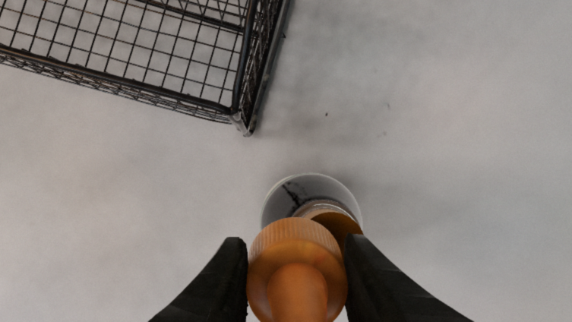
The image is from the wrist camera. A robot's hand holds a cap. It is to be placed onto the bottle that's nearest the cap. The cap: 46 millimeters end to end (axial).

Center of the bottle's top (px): (331, 246)
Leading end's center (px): (294, 261)
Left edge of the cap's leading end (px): (247, 261)
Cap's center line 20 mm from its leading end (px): (297, 290)
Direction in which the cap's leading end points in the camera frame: [-0.01, -0.14, 0.99]
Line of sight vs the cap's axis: 24°
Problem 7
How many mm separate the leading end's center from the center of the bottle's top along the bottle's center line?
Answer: Unclear when looking along the axis: probably 0 to 13 mm. A side view would settle it.
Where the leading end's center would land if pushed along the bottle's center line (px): (292, 256)
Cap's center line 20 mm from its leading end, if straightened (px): (299, 276)
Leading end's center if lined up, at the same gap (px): (335, 251)
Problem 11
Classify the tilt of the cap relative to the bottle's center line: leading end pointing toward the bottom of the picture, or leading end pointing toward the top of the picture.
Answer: Up
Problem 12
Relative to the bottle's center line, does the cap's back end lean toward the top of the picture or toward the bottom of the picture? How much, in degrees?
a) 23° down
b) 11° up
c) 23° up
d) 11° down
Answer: d
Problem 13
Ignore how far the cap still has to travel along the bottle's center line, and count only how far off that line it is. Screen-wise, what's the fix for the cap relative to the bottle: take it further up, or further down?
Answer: Take it further up on the screen.
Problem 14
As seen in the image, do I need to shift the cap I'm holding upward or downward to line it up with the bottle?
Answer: upward
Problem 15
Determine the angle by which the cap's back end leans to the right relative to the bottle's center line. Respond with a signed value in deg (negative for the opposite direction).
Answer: -1
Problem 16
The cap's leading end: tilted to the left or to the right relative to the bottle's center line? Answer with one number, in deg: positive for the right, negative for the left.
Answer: 1
